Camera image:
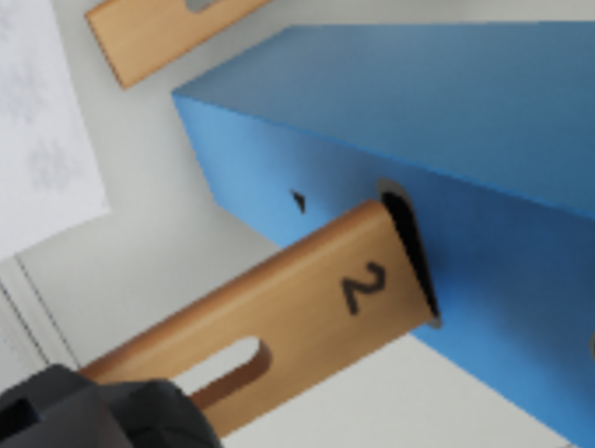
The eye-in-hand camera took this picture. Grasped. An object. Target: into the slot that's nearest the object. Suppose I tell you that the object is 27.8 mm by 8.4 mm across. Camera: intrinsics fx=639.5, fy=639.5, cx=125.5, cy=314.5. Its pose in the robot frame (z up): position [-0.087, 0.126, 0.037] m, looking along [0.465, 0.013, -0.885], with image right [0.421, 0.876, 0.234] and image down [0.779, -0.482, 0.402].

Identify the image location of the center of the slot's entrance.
(409, 256)

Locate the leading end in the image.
(400, 260)

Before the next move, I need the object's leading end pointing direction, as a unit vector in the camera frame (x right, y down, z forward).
[0.86, -0.51, -0.07]

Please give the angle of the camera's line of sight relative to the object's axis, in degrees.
72°

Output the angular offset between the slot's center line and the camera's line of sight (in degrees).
66°

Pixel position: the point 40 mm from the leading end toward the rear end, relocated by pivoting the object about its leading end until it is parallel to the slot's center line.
(220, 359)

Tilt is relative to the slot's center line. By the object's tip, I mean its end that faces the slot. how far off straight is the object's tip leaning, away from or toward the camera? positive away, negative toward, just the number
-5°

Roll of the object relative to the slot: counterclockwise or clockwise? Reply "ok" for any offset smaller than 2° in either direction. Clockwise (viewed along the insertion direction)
Counterclockwise

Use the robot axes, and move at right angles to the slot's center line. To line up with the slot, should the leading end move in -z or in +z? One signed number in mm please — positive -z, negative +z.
0.1

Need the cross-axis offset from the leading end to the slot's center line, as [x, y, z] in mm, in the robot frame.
[0.4, 0.0, -0.1]

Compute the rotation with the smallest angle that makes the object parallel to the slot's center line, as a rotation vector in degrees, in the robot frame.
[-3, 0, -4]

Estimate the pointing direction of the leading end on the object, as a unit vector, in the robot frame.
[-0.07, 1.00, 0.06]

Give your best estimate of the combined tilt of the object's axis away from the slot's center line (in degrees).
5°
